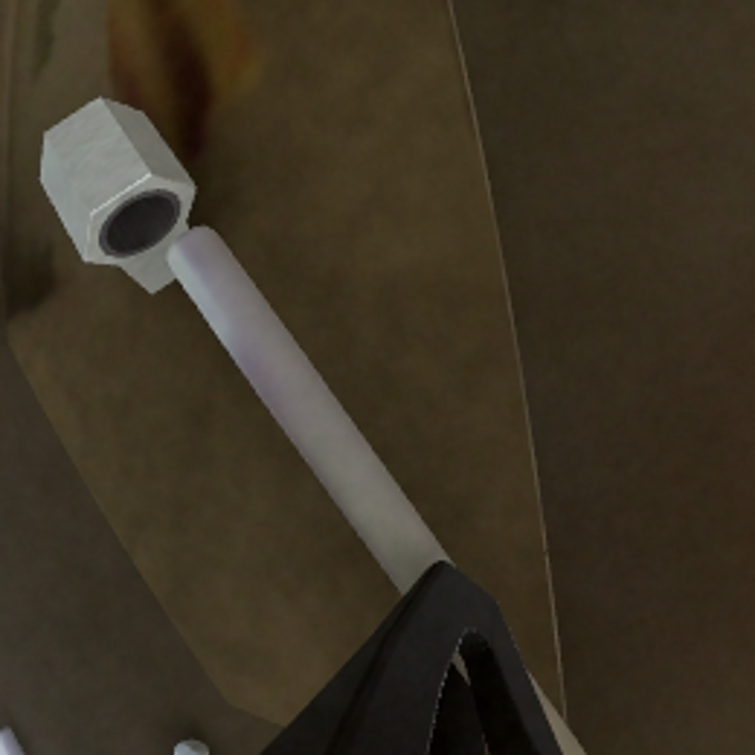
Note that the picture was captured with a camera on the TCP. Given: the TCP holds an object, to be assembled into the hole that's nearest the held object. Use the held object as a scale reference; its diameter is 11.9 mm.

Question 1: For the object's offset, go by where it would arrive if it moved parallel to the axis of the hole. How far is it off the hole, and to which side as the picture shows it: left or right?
6.4 mm to the right
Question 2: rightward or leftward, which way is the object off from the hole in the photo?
rightward
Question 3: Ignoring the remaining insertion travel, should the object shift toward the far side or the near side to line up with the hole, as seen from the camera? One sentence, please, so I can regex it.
It should shift toward the far side.
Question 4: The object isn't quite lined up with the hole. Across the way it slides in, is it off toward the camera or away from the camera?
toward
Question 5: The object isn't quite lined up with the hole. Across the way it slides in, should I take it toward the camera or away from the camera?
away
